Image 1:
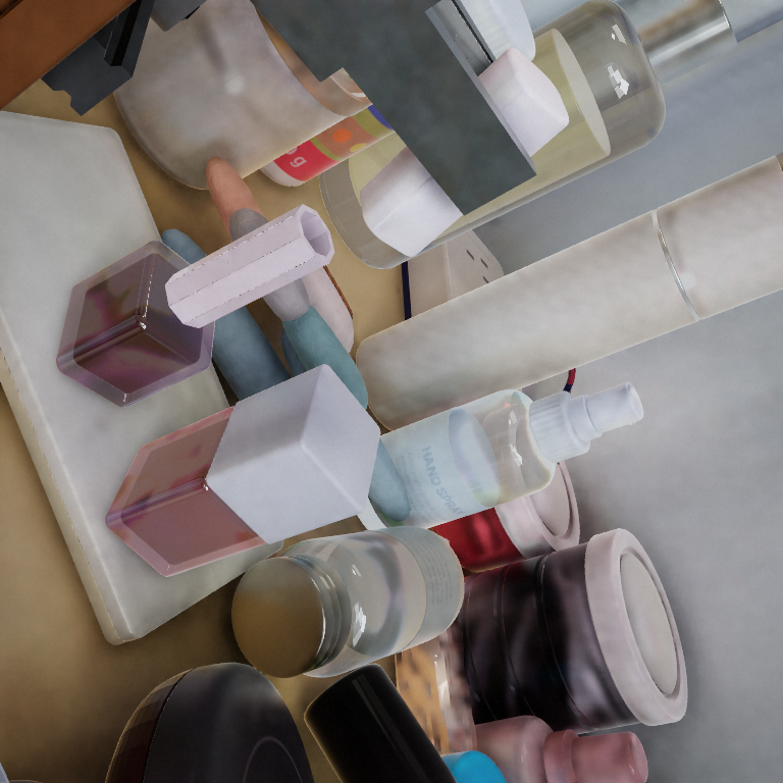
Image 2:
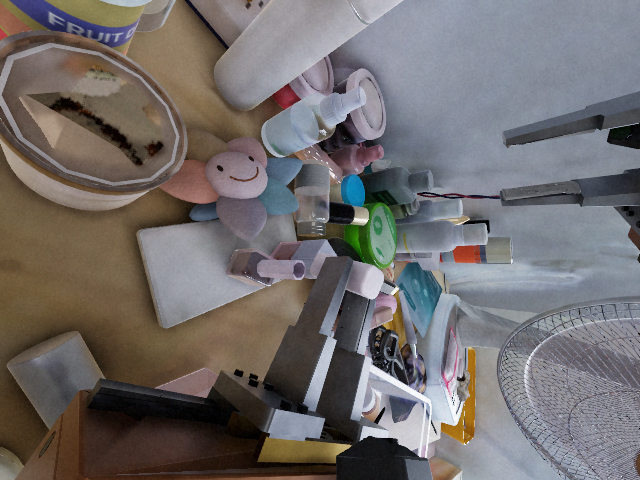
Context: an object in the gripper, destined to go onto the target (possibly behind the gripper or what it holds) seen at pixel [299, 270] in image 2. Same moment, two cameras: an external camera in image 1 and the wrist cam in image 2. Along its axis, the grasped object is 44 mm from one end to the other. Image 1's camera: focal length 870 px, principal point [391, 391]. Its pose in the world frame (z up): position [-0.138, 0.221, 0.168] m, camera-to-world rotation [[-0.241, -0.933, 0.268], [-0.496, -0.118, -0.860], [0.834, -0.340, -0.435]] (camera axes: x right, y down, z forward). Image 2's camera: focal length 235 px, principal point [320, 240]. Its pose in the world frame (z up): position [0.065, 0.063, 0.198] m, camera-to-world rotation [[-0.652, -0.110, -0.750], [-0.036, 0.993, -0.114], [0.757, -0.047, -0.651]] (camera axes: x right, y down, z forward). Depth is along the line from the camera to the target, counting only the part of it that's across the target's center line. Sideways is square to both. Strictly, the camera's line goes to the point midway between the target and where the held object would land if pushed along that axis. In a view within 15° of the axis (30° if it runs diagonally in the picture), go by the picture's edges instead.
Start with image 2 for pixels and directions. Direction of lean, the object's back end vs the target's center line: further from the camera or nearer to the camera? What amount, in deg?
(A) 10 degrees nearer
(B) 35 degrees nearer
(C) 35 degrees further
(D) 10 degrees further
A

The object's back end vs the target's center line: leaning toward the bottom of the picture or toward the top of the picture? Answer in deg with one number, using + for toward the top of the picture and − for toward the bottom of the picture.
-10

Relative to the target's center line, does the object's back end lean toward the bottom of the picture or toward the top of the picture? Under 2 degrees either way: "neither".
down

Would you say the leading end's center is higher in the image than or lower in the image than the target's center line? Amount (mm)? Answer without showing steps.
3.2 mm higher

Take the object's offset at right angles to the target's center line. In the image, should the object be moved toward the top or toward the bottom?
Bottom

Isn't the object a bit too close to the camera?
No

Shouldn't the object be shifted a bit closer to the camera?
Yes
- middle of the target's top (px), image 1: [315, 233]
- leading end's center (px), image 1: [387, 222]
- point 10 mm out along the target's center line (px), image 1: [352, 214]
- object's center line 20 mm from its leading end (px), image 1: [453, 163]
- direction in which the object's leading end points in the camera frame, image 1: [-0.68, 0.51, 0.52]
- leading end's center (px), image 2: [321, 266]
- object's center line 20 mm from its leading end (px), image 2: [342, 272]
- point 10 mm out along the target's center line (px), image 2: [309, 270]
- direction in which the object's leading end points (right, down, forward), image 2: [-0.61, -0.11, 0.78]
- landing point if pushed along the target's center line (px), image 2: [303, 265]
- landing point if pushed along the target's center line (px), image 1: [327, 253]
